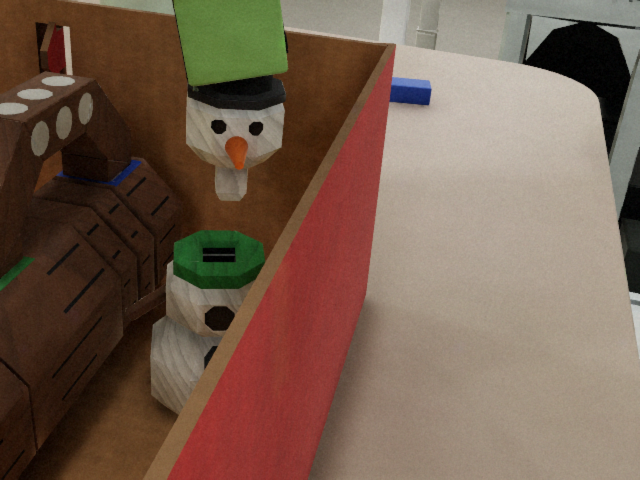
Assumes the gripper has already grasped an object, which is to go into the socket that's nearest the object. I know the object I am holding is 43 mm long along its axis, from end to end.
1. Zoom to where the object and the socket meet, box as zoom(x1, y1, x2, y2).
zoom(130, 70, 340, 280)
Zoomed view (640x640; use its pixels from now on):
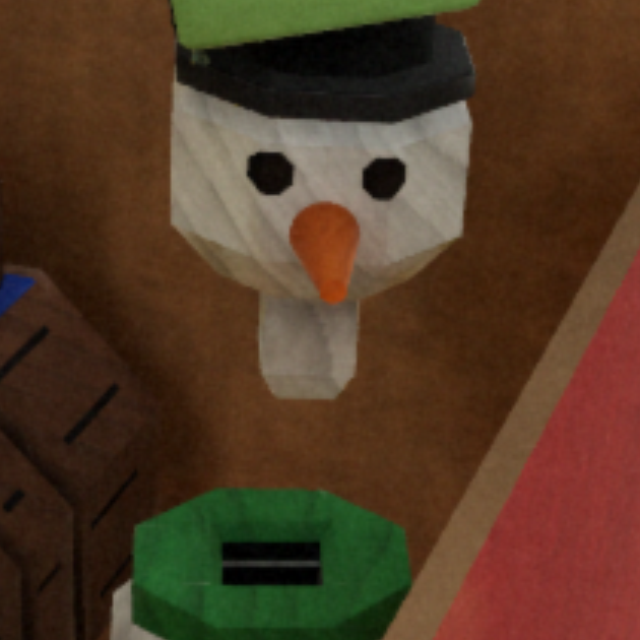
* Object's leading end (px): (303, 386)
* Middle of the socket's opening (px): (272, 553)
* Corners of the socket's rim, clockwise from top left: (214, 525), (326, 525), (331, 582), (215, 582)
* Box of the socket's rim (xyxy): [214, 525, 331, 582]
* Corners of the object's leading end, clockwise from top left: (264, 368), (339, 371), (344, 404), (267, 402)
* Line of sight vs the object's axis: 64°
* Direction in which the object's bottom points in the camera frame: [-0.11, 0.87, 0.48]
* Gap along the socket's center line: 16.8 mm
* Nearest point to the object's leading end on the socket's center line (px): (275, 388)
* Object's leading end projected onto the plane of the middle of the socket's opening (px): (299, 551)
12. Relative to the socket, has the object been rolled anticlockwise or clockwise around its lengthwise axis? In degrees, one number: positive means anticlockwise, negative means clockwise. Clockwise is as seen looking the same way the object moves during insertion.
1
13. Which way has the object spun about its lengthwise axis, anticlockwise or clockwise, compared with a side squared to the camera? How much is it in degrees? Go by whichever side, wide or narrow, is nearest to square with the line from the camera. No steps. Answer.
4° anticlockwise
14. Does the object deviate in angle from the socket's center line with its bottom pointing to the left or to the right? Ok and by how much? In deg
2° left
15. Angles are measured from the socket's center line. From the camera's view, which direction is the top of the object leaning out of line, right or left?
Right
